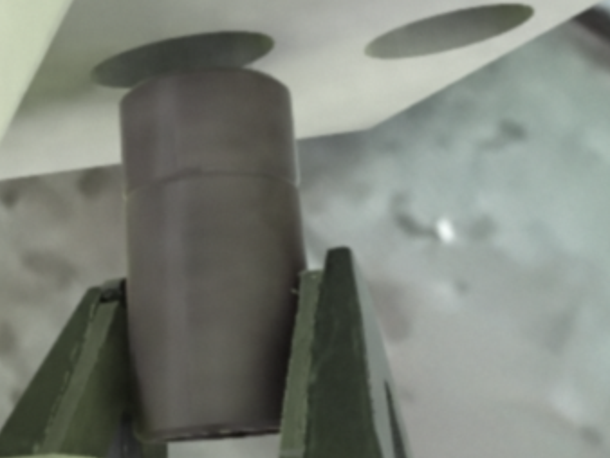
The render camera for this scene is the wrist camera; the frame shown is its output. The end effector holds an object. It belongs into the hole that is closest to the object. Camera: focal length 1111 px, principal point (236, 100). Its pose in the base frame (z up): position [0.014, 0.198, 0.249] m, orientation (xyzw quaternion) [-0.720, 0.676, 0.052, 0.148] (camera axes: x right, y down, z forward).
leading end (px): (204, 94)
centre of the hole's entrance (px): (182, 61)
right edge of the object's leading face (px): (290, 87)
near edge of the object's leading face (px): (200, 63)
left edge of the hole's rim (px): (89, 79)
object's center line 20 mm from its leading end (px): (215, 246)
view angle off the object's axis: 70 degrees
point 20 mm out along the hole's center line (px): (211, 214)
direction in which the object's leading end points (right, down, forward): [-0.08, -0.94, 0.33]
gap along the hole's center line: 4.3 mm
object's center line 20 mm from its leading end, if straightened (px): (234, 247)
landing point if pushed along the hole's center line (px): (198, 62)
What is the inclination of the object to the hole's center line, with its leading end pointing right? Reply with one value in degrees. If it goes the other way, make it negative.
7
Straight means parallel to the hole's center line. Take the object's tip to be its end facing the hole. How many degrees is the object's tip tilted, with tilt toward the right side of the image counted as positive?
7°
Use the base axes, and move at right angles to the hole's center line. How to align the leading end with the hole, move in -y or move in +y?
+y
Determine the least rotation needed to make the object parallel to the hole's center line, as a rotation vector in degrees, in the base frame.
[3, -9, 4]
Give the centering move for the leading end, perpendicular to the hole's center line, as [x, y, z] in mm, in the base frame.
[-0.3, 1.2, 2.8]
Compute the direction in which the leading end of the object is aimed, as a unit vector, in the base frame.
[0.97, 0.21, -0.16]
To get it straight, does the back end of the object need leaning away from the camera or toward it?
Away from the camera
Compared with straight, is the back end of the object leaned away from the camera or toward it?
Toward the camera
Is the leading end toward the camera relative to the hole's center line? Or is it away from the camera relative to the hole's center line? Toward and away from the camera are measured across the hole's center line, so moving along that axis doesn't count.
away
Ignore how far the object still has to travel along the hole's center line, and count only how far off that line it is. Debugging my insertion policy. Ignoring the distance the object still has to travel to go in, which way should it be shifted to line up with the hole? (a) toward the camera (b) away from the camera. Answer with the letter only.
a
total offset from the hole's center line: 3.1 mm
